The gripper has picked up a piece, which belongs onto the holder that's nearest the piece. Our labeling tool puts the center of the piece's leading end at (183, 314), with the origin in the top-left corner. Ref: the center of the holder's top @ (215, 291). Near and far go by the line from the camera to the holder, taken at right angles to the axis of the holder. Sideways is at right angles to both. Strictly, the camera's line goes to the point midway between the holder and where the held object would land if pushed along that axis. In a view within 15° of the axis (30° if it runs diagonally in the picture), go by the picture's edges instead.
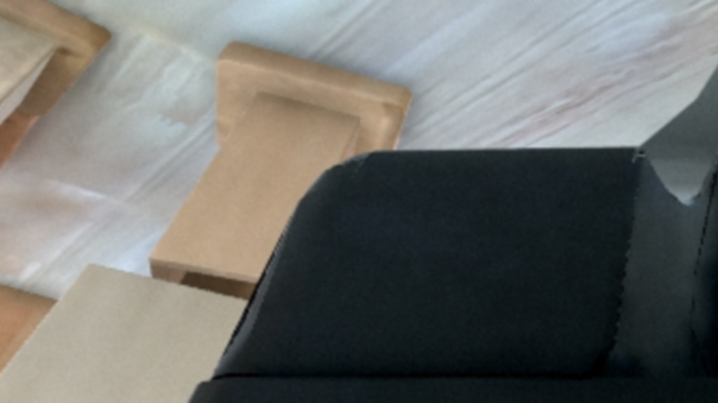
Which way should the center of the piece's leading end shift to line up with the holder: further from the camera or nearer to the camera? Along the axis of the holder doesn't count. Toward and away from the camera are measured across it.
Nearer
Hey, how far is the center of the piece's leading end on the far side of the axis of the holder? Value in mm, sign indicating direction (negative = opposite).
8
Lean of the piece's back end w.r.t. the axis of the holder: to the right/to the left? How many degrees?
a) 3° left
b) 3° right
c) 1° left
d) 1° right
a
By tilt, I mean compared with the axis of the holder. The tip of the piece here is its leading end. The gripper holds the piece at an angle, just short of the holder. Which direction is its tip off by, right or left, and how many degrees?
Right, 3 degrees
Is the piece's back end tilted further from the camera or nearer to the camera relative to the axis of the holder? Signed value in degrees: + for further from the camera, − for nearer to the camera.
0
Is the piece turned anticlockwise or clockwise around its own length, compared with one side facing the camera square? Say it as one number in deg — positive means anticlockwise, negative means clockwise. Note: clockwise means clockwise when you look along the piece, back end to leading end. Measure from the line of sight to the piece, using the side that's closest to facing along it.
11
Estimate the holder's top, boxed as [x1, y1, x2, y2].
[145, 257, 282, 321]
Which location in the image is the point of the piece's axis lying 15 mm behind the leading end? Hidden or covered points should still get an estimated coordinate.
(142, 377)
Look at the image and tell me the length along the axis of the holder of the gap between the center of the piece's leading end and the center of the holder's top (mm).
4 mm
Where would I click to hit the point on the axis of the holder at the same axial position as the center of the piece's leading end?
(205, 309)
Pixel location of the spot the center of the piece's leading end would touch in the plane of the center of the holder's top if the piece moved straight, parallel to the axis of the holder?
(193, 296)
